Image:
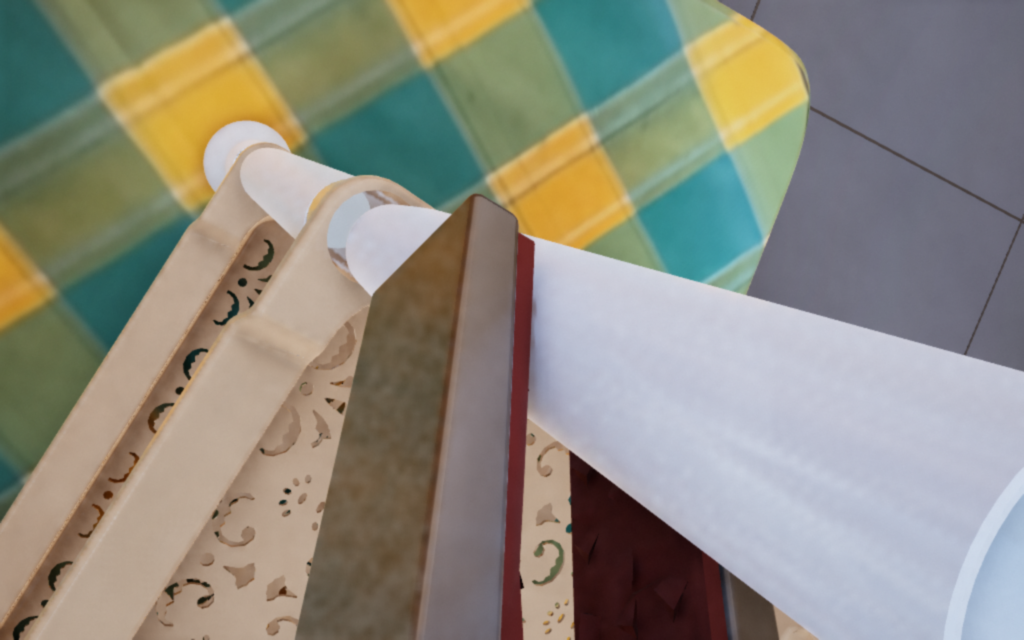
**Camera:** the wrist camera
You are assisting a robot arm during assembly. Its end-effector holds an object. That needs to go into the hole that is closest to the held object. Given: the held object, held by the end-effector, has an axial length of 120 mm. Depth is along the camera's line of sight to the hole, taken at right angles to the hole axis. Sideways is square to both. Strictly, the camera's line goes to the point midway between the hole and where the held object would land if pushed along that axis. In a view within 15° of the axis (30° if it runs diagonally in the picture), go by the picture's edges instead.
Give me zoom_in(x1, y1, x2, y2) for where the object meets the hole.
zoom_in(280, 150, 500, 370)
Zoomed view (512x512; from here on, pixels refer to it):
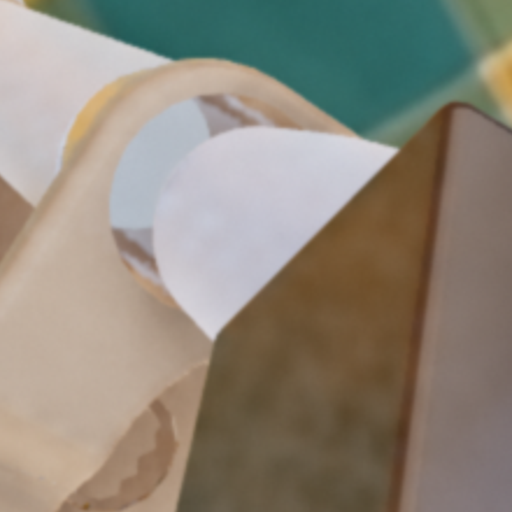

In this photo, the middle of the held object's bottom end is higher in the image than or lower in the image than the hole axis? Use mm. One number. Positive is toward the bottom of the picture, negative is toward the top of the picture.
+0.3

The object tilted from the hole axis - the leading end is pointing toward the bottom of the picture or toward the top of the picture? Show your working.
Leading end at (256, 232)
10 mm back along its center line: (296, 252)
If it were straight, that would be at (296, 256)
The difference has a component of 4.0 px toward the top of the picture
At about 14.96 px/mm, that's 4.0 / 14.96 = 0.3 mm
Its tail end leans asin(0.3 / 10) = 2° that way, so its leading end points toward the bottom of the picture
Final answer: down

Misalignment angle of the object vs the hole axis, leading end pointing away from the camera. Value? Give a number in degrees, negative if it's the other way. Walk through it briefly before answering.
If it were straight, the object would be seen about 18° from end-on
It's seen about 17° from end-on
Its tail end leans 18 - 17 = 1° nearer to the camera, so its leading end points further from the camera
Final answer: +1

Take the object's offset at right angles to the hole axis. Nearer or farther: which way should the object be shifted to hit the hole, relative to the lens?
Nearer

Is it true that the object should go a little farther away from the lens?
No

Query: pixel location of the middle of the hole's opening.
(221, 206)

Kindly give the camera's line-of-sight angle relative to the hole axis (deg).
17

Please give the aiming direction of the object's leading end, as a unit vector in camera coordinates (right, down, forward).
[-0.39, -0.20, 0.90]

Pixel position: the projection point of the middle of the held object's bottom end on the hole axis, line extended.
(236, 215)

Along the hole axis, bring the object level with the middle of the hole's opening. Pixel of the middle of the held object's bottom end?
(241, 222)

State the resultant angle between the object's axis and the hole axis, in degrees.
2
